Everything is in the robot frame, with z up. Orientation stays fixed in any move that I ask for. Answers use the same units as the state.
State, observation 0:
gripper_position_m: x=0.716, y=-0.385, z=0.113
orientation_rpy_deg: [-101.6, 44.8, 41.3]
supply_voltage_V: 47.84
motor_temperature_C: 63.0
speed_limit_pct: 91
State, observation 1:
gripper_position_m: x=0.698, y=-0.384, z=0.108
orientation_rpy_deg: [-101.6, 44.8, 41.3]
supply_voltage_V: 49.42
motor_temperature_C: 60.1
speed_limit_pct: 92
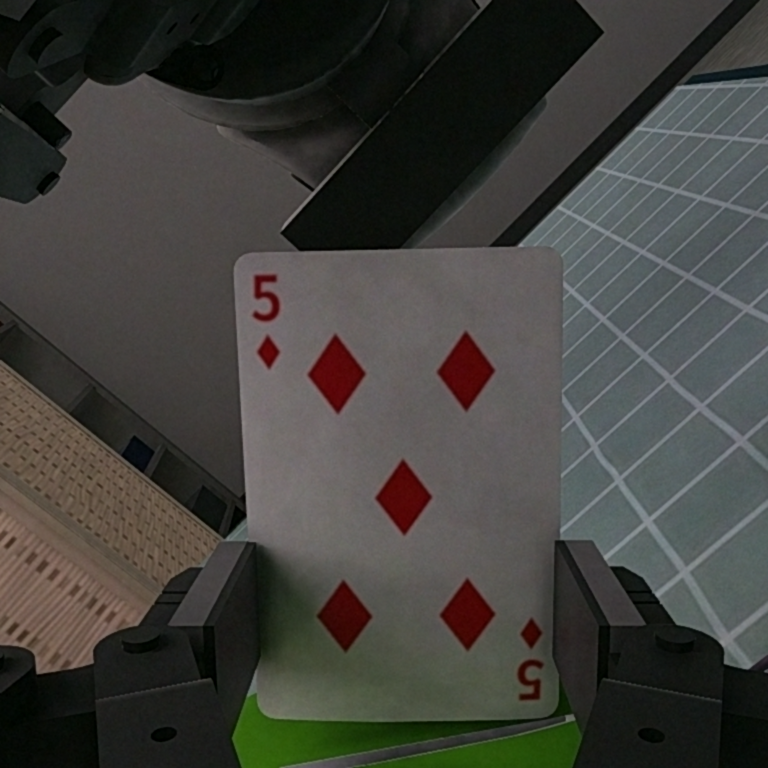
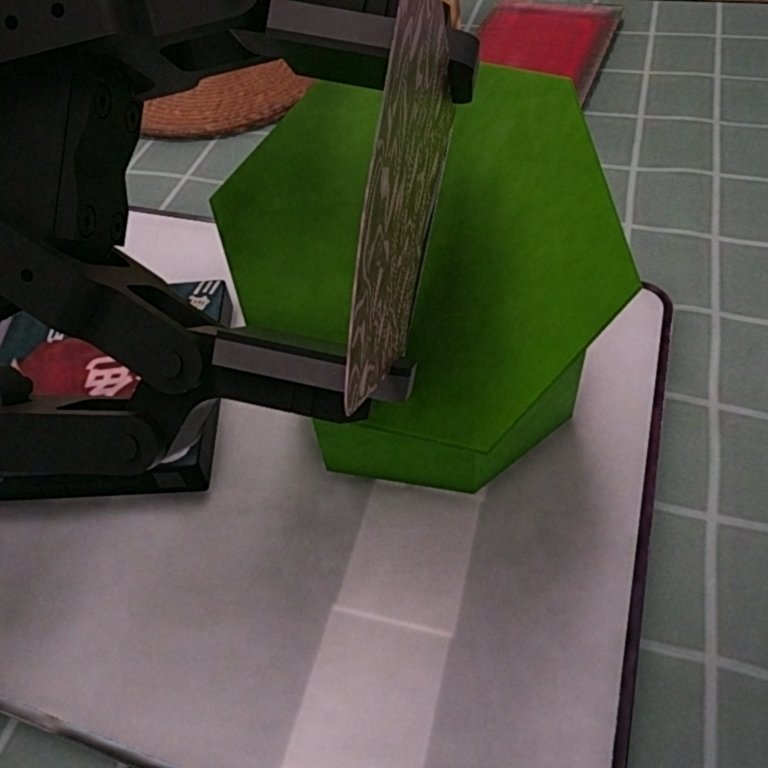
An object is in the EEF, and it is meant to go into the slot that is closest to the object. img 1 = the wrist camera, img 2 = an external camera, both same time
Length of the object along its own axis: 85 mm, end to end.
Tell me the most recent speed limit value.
92%

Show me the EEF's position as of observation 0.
x=0.716, y=-0.385, z=0.113

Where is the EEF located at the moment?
x=0.698, y=-0.384, z=0.108
